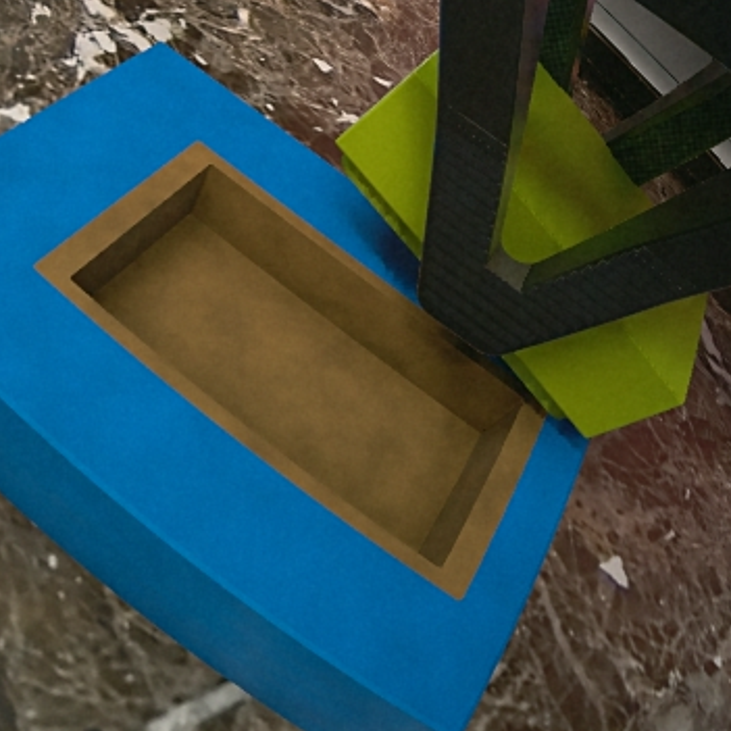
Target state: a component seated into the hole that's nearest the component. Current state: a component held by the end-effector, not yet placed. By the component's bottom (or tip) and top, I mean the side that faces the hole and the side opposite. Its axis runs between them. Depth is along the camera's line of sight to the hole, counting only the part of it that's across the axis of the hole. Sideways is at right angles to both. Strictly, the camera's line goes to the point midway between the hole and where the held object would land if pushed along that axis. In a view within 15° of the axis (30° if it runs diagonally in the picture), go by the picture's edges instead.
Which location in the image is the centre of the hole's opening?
(314, 349)

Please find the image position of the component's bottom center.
(483, 257)

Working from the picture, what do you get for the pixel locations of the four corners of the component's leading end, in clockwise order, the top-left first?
(333, 162), (404, 95), (599, 330), (559, 428)

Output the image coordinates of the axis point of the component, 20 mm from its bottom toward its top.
(571, 204)

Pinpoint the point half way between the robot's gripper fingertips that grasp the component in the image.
(501, 245)

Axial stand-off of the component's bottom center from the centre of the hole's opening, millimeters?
10.4 mm

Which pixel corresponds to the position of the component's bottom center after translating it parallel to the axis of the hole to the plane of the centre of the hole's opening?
(453, 291)

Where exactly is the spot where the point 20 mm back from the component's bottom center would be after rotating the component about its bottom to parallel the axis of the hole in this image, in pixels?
(547, 180)

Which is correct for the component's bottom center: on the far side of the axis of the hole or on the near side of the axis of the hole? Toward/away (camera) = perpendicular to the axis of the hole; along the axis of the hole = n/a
far side

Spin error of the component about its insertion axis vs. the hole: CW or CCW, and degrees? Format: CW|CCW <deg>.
CW 2

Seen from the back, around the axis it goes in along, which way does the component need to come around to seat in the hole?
Counterclockwise

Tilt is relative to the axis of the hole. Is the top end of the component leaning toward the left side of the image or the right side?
Right side

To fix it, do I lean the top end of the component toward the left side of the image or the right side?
Left side

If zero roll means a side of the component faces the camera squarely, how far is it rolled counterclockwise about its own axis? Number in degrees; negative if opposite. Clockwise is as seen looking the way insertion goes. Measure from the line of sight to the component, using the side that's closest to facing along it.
+18

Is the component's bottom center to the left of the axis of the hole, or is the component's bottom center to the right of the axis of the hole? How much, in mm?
right, 11.4 mm
